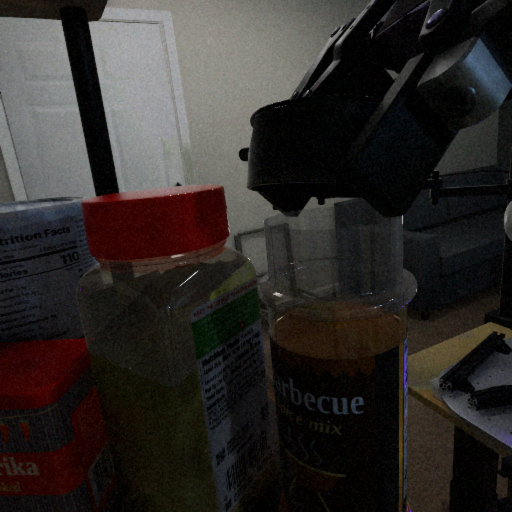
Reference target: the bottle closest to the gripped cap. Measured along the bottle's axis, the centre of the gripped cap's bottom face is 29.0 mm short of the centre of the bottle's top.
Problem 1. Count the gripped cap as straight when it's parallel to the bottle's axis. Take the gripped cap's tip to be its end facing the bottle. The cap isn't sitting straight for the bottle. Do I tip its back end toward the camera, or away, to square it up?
Toward
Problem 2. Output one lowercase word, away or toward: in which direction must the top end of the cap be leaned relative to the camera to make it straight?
toward
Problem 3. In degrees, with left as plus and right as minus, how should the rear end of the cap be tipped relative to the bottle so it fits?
+6°
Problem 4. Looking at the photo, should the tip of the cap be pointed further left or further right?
It should be pointed further right.
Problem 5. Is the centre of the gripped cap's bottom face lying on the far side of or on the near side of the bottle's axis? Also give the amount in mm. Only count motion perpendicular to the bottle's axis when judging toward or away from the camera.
0 mm
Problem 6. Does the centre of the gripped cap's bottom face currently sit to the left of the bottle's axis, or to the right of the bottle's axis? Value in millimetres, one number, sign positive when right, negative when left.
0
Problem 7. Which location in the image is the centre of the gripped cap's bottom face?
(328, 191)
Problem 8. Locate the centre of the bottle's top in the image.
(333, 274)
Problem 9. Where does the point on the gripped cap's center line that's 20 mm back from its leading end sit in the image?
(332, 130)
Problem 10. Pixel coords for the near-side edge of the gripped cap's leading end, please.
(330, 182)
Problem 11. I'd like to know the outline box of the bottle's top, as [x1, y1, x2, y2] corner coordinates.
[260, 255, 412, 302]
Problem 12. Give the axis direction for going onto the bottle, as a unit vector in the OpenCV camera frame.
[0.09, 0.96, 0.25]
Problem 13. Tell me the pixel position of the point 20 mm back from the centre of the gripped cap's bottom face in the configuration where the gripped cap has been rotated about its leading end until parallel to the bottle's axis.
(326, 128)
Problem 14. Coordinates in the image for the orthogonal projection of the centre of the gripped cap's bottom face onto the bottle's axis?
(330, 191)
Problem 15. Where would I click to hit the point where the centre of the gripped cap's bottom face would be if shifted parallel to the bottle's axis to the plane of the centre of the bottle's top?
(332, 274)
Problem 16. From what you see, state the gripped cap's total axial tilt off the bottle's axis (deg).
12°
